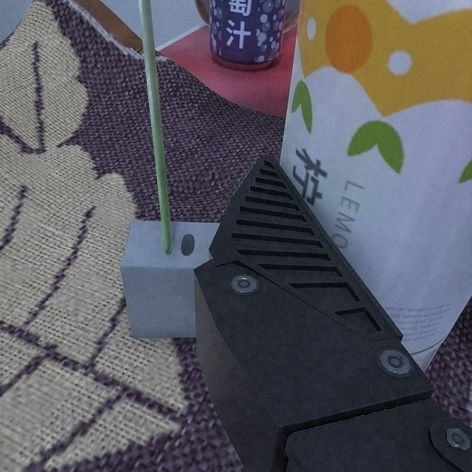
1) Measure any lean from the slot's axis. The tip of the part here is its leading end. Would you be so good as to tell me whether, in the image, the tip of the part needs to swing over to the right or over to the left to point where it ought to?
It needs to swing 2° over to the left.

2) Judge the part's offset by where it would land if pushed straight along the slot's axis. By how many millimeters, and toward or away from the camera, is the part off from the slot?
1.2 mm toward the camera.

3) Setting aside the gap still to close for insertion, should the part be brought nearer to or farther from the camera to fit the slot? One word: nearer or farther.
farther

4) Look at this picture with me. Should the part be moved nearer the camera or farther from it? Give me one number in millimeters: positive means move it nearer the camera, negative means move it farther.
-1.2 mm

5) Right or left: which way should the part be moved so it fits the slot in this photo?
right

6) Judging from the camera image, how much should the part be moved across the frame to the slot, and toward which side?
6.5 mm toward the right

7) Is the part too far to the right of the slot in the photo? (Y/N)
N

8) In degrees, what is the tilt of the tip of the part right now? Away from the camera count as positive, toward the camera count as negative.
-11°

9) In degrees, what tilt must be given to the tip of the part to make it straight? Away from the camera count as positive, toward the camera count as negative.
+11°

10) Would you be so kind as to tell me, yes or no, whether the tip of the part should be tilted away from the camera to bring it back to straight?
Yes
